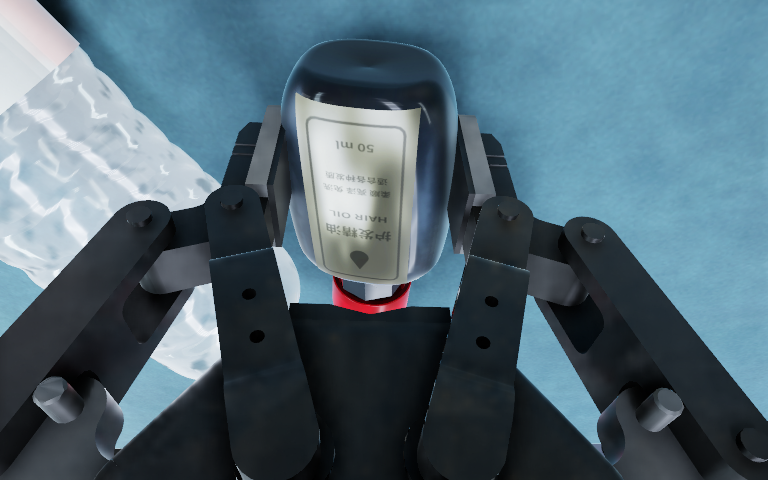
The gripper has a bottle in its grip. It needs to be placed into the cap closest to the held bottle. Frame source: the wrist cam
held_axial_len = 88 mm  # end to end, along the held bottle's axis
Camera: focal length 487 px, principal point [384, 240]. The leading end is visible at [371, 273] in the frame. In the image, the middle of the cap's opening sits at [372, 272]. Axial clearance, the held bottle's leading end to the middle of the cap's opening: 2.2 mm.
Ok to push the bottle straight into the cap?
No. Tilt the bottle's back end 4.2° right, pivoting on its leading end. Shift the bottle 0.0019 m farther from the camera. Then push it straight in.
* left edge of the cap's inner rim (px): [337, 269]
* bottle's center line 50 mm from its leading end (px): [370, 176]
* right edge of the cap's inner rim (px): [407, 276]
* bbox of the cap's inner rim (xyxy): [337, 246, 406, 301]
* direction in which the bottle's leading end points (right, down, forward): [-0.01, 0.65, 0.76]
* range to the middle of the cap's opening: 19.3 cm
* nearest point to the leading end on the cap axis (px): [372, 269]
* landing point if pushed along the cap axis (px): [371, 276]
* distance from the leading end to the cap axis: 0.0019 m
